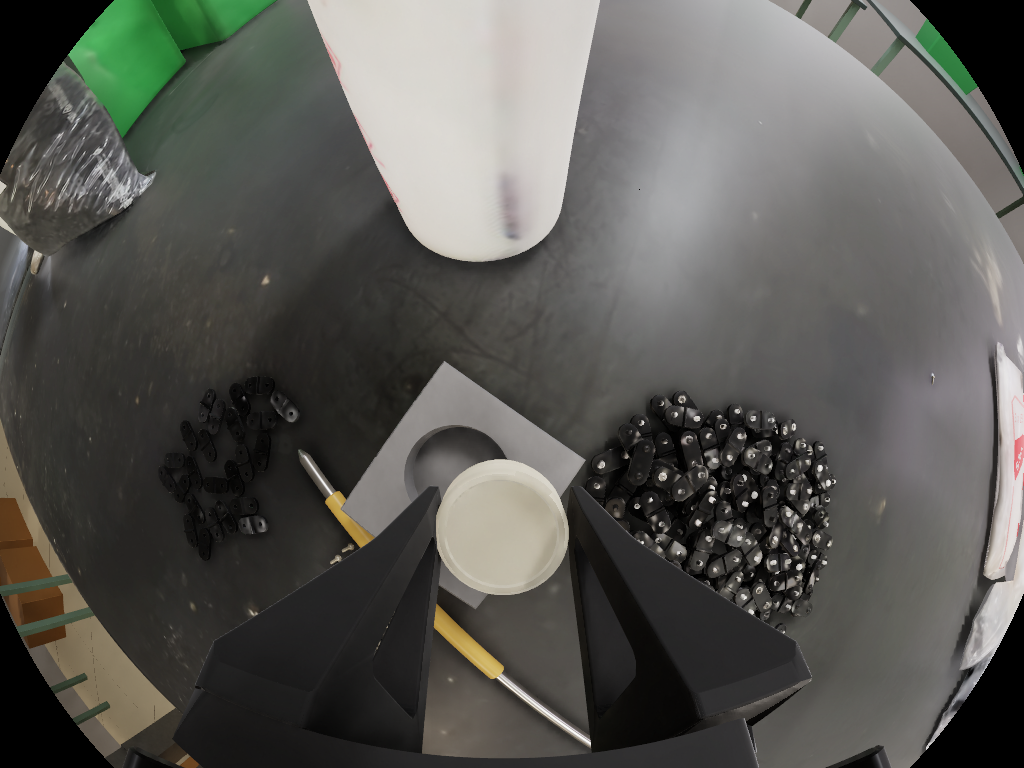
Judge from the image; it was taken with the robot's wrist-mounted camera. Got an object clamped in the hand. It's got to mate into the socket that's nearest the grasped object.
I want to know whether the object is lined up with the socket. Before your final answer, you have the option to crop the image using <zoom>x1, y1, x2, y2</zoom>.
<zoom>370, 280, 730, 640</zoom>
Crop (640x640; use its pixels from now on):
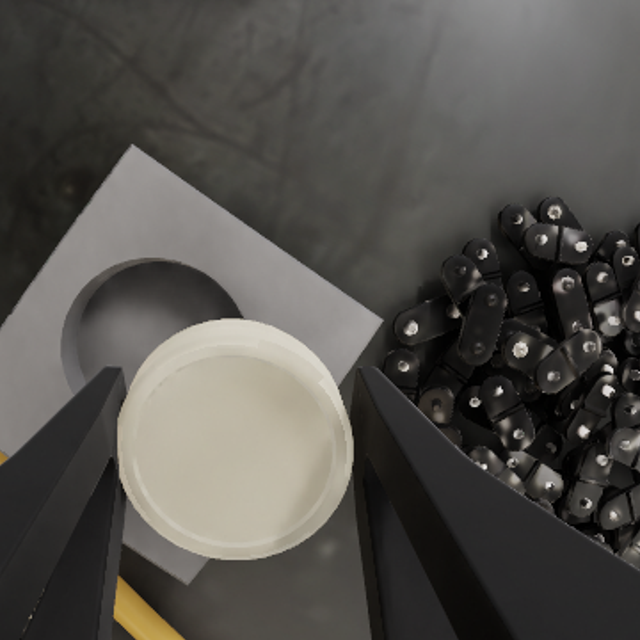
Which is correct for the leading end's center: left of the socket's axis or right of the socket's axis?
Right
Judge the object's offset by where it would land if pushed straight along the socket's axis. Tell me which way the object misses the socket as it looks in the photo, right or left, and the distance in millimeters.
Right, 18.7 millimeters
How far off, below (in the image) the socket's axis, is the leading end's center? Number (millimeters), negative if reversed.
10.9
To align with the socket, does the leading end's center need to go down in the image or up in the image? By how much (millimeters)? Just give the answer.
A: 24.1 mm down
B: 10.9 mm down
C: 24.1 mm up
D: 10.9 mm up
D
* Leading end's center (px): (235, 422)
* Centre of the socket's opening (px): (154, 352)
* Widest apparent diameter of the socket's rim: 194 px
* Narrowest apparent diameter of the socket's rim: 184 px
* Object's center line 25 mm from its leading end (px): (233, 455)
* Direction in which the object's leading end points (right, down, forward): [-0.01, 0.15, 0.99]
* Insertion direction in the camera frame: [-0.01, 0.17, 0.99]
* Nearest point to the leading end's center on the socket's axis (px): (135, 364)
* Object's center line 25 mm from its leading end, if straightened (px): (233, 452)
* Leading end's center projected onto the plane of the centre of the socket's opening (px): (236, 401)
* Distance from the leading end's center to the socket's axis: 21.6 mm
